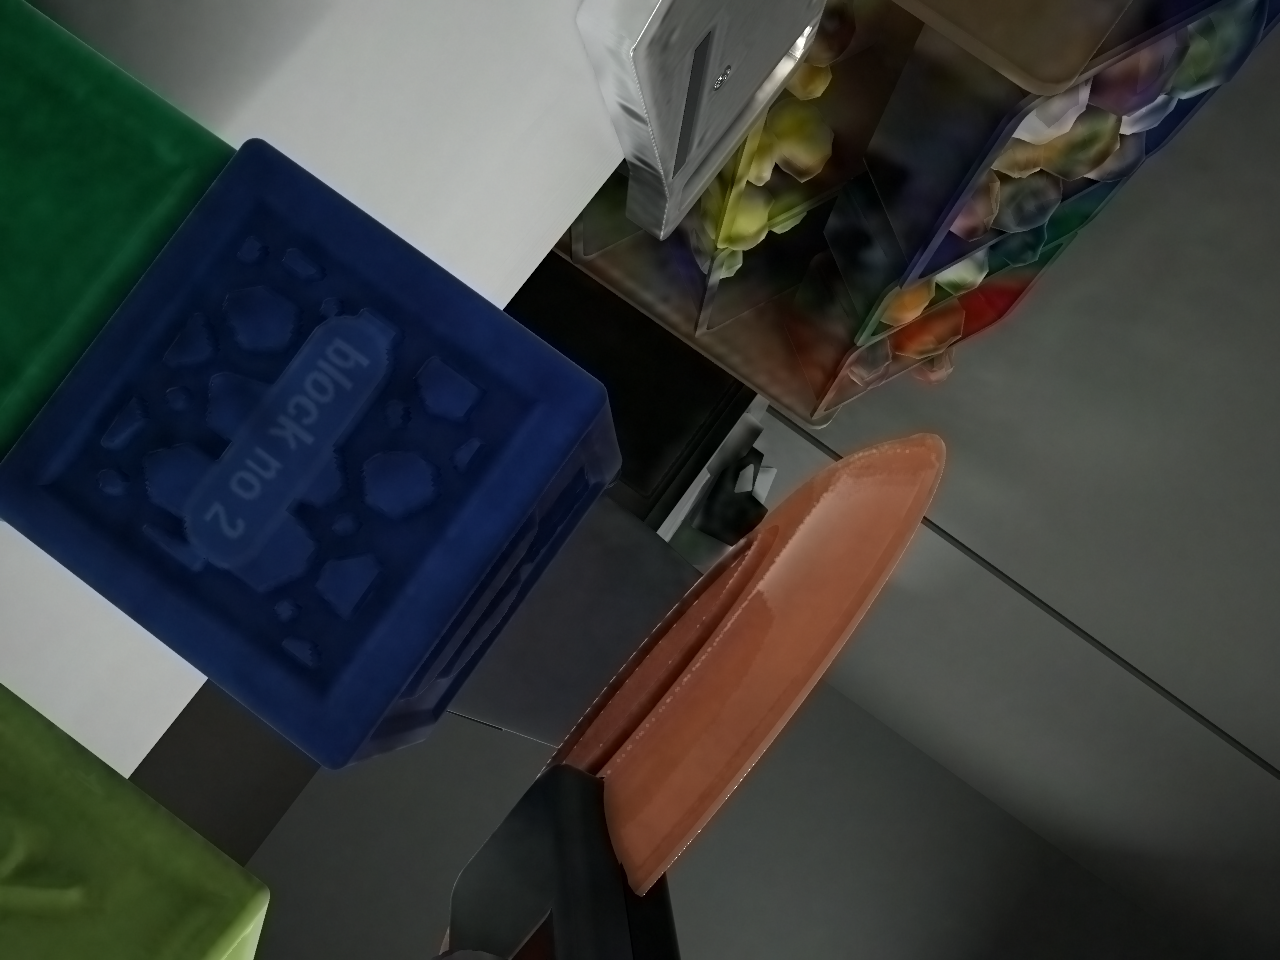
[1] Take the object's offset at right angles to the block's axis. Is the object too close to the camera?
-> Yes.

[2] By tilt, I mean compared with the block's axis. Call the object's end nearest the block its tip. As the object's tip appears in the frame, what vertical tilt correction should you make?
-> Tip tilted down

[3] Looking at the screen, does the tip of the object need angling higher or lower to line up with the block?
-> Lower

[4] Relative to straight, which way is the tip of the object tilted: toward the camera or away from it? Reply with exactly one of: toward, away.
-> toward

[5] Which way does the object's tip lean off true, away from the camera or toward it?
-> Toward
